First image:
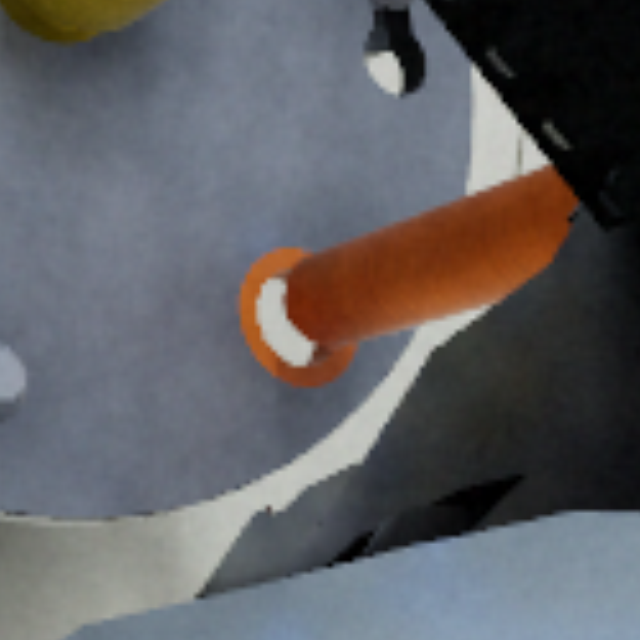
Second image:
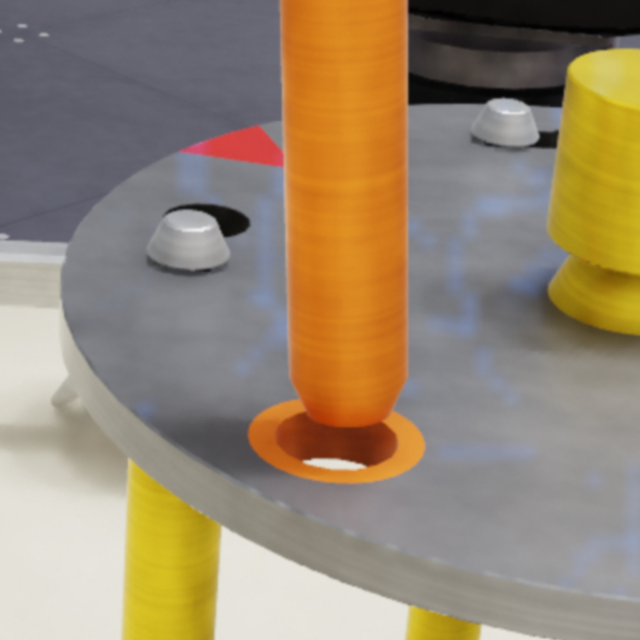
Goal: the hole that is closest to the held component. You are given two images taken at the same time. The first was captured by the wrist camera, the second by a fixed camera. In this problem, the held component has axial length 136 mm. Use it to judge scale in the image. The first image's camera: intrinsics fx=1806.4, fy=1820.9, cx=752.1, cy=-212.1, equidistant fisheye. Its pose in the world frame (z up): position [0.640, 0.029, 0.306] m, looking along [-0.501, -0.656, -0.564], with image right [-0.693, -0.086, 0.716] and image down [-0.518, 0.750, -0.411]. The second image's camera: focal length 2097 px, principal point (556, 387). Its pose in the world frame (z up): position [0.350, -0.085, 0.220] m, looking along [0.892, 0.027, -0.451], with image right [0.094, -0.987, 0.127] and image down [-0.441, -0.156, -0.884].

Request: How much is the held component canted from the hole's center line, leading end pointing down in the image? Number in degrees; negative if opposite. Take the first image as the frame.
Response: -2
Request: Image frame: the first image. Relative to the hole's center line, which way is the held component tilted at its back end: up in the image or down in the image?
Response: Down
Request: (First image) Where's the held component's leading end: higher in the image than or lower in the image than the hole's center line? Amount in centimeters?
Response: Higher, 0.09 cm
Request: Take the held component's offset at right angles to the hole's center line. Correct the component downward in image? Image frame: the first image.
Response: Yes
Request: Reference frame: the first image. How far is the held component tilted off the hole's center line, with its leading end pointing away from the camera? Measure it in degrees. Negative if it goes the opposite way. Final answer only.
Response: 8
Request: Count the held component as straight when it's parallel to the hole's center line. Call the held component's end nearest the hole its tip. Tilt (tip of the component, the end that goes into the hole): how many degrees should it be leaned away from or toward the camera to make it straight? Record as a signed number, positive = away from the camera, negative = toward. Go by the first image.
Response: -8°
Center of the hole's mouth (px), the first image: (299, 317)
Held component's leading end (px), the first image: (313, 304)
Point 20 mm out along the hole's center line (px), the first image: (390, 282)
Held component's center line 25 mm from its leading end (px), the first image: (411, 273)
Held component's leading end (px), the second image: (349, 411)
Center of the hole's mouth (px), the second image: (337, 438)
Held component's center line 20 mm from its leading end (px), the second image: (346, 222)
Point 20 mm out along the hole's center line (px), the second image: (353, 260)
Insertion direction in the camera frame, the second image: [-0.13, 0.88, 0.45]
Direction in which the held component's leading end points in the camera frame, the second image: [-0.02, 0.93, 0.36]
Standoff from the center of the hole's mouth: 0.32 cm
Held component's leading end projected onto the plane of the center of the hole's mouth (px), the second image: (346, 439)
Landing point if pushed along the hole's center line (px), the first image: (299, 309)
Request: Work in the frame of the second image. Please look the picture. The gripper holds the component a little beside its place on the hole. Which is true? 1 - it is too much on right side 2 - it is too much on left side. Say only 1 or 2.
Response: 1
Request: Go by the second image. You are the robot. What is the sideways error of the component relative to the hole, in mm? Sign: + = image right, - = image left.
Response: +1.0 mm
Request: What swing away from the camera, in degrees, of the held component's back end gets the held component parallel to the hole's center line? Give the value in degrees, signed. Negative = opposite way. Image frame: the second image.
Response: -6
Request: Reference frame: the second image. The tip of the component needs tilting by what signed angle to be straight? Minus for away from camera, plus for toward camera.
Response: -6°
